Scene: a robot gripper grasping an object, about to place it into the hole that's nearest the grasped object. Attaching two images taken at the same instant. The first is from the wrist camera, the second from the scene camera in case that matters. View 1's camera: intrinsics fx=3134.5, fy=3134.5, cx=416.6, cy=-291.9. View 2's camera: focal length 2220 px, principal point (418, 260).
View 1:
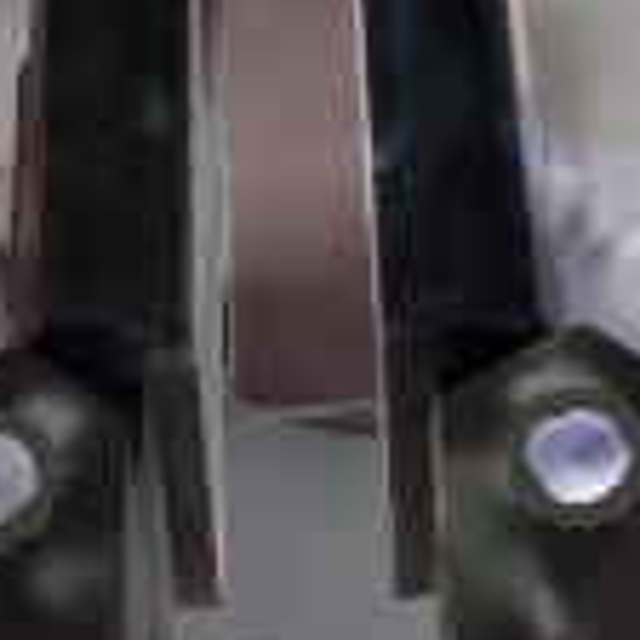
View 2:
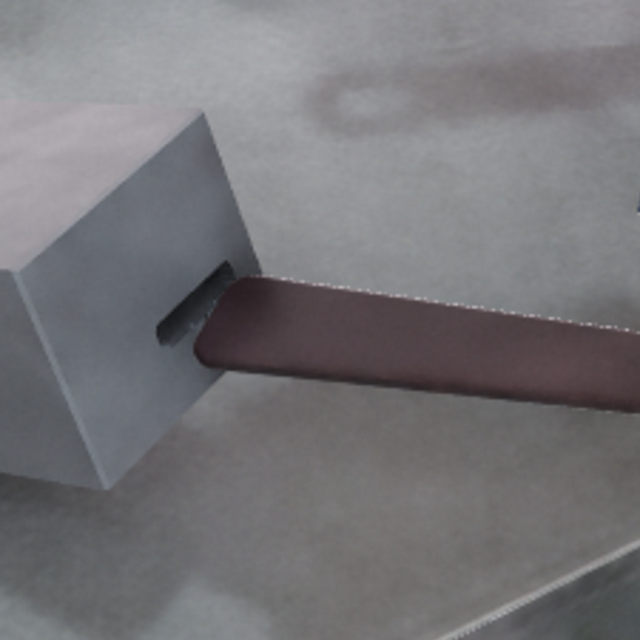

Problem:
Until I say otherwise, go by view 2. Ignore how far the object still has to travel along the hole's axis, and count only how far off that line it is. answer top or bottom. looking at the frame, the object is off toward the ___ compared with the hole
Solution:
bottom
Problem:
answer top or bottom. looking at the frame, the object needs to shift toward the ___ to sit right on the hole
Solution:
top
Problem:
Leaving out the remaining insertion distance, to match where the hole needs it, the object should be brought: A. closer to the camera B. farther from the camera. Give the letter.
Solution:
B
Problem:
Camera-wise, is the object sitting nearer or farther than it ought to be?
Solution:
nearer
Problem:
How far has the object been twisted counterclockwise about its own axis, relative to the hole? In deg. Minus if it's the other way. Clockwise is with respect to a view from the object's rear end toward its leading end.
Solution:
+12
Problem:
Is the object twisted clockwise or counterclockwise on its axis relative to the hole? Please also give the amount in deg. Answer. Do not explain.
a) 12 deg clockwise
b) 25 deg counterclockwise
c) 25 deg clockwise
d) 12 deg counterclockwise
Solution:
d
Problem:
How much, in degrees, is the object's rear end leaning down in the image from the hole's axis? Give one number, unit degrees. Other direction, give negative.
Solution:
+1
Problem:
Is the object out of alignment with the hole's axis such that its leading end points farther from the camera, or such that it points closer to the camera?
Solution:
Closer
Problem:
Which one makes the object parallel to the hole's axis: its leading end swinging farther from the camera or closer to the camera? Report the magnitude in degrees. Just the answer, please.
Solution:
7 deg farther
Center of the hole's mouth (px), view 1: (299, 401)
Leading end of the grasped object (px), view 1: (327, 391)
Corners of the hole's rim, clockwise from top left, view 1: (205, 362), (401, 390), (394, 441), (197, 413)
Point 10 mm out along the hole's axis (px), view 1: (304, 370)
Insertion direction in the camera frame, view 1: [-0.07, 0.43, 0.90]
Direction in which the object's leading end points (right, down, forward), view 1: [0.01, 0.51, 0.86]
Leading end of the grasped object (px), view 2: (212, 318)
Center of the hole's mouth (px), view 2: (196, 305)
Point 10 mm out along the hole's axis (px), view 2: (262, 313)
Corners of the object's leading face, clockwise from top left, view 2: (232, 272), (239, 287), (191, 366), (183, 351)
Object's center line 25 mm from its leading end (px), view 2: (399, 342)
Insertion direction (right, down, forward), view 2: [-0.81, -0.07, 0.58]
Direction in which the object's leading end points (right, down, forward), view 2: [-0.88, -0.09, 0.47]
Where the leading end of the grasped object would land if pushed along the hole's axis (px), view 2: (187, 316)
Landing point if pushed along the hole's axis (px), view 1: (324, 402)
